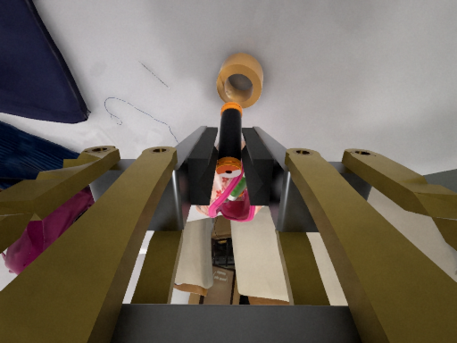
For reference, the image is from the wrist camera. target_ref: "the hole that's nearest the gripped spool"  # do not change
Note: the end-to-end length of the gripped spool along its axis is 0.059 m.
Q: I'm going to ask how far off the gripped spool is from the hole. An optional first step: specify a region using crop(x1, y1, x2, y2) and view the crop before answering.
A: crop(150, 10, 320, 180)
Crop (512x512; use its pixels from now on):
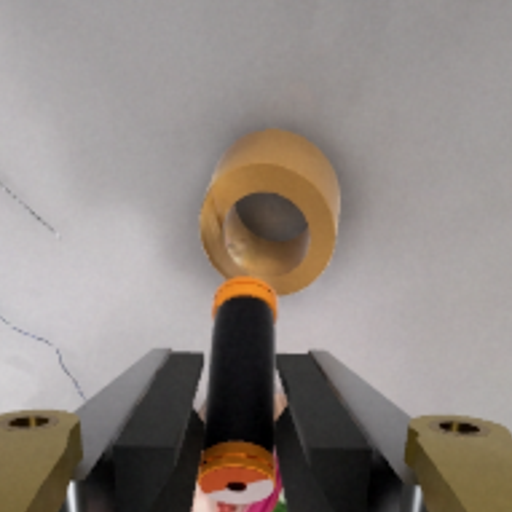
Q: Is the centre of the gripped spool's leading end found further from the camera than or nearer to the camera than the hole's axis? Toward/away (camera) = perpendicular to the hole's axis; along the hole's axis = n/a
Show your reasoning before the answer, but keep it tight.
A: Leading end at (245, 301), hole at (266, 236)
Gap along the axis ≈ 36.1 mm
Pushed straight in, it lands at (264, 227)
Its miss has a component of 8.1 px nearer to the camera
Scale that way ≈ 2.97 px/mm
Offset = 8.1 / 2.97 = 2.7 mm
Answer: nearer
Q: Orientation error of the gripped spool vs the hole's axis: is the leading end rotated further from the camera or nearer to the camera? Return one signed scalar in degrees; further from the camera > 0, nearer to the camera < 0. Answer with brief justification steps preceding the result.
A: If it were straight, the gripped spool would be seen about 38° from end-on
It's seen about 42° from end-on
Its rear end leans 42 - 38 = 4° further from the camera, so its leading end points nearer to the camera
Answer: -4
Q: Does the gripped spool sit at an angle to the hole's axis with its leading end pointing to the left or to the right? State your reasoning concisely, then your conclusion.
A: Leading end at (245, 301)
50 mm back along its center line: (238, 454)
If it were straight, that would be at (209, 442)
The difference has a component of 30.7 px to the right
At about 4.38 px/mm, that's 30.7 / 4.38 = 7.0 mm
Its rear end leans asin(7.0 / 50) = 8° that way, so its leading end points to the left
Answer: left
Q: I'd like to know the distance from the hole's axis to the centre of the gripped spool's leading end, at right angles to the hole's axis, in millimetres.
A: 3.1 mm
